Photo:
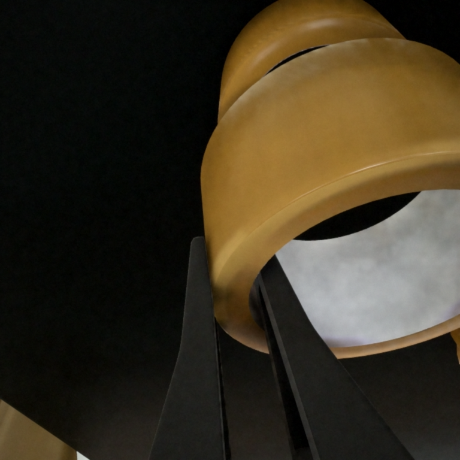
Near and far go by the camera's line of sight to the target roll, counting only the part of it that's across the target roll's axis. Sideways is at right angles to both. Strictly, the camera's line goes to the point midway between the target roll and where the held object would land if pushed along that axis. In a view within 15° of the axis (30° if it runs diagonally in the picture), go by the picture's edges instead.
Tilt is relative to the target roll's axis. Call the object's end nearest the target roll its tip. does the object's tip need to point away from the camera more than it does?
yes
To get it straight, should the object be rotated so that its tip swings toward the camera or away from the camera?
Away from the camera
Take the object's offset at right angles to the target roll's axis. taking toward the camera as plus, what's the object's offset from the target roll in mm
+9.3 mm
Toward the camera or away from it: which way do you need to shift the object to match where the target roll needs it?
Away
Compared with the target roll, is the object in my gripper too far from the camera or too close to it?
It's too close to the camera.
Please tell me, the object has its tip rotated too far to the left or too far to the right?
Too far to the left.
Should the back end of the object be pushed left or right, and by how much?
Left, 3°
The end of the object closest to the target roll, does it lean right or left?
It leans left.
